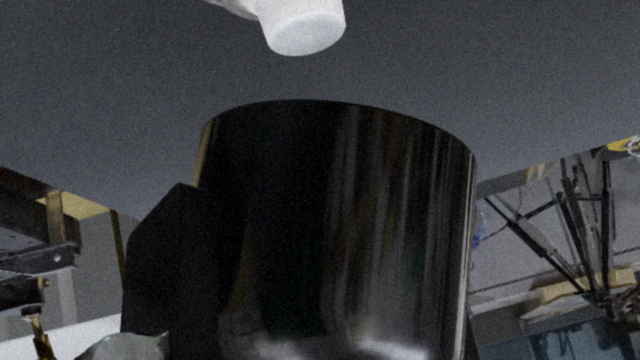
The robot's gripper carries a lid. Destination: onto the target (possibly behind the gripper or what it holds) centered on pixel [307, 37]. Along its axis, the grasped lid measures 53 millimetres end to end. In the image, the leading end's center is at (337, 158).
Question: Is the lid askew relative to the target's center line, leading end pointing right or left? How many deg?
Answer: Right, 20 deg
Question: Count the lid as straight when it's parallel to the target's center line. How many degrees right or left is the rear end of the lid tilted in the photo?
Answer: 20° left.
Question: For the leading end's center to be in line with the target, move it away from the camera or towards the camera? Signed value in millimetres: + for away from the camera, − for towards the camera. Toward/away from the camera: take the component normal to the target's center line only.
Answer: 0
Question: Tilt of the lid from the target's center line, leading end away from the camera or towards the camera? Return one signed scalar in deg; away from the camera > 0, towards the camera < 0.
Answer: 3
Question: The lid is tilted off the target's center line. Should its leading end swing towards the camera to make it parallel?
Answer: Yes
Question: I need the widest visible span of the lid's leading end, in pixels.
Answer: 278 px
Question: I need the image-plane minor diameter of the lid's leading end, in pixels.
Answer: 98 px
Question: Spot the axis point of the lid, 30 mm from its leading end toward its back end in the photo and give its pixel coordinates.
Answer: (318, 313)
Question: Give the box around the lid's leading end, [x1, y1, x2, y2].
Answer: [201, 98, 476, 201]
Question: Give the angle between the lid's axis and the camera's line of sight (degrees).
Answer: 70 deg
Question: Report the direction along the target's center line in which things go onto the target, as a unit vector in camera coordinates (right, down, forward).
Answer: [-0.23, -0.93, 0.30]
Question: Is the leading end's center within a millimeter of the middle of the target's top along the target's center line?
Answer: No
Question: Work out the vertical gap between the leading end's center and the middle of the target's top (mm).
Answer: 27 mm
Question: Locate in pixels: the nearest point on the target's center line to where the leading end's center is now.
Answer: (339, 158)
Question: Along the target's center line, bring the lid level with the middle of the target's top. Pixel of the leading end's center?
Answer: (306, 37)
